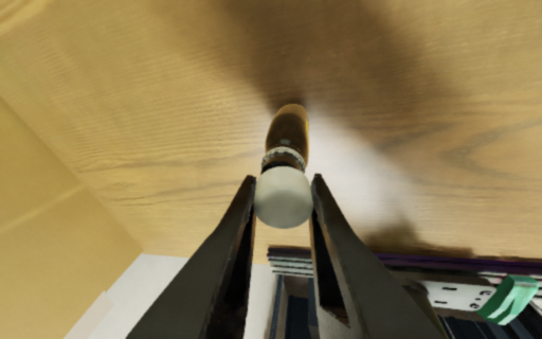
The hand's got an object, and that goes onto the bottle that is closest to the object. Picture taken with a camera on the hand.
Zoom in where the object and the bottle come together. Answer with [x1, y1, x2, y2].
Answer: [230, 130, 340, 240]
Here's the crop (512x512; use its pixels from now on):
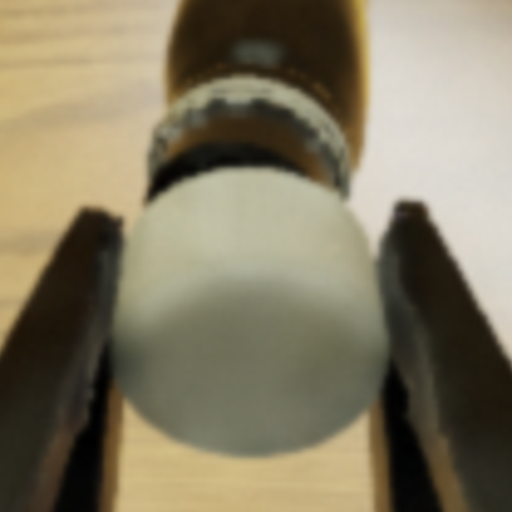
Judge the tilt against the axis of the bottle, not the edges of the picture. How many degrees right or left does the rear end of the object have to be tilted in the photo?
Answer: 8° left.
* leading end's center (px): (246, 272)
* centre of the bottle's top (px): (233, 226)
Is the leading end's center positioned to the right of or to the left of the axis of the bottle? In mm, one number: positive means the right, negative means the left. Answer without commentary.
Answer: 3
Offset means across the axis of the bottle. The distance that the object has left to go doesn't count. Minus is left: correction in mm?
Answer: -3 mm
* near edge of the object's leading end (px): (272, 168)
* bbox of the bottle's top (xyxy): [142, 144, 329, 300]
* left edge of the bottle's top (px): (141, 204)
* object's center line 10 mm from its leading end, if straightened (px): (234, 330)
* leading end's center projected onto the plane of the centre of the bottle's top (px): (255, 231)
